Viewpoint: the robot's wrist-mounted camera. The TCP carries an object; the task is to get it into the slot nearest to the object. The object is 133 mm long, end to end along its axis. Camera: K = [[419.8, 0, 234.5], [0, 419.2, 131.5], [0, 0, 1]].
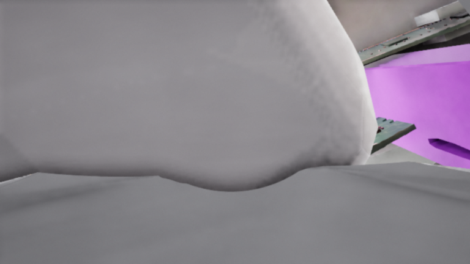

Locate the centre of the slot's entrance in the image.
[449, 147]
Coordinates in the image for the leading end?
[395, 121]
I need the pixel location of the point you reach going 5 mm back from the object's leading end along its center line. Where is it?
[382, 128]
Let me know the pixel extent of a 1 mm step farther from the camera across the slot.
1.2
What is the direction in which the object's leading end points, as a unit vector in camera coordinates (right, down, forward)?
[0.87, -0.49, -0.03]
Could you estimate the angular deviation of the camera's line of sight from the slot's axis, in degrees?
69°
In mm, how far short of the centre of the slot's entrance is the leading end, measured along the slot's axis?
11.9 mm
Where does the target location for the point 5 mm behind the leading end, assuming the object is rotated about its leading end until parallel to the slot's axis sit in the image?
[381, 126]
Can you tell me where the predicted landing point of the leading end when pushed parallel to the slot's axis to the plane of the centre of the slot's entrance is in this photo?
[428, 109]
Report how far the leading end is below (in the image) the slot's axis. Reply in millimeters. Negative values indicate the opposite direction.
-14.6
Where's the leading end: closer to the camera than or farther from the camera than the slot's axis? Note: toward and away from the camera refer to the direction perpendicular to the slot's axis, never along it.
farther
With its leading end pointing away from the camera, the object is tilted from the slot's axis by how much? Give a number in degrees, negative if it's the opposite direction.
0
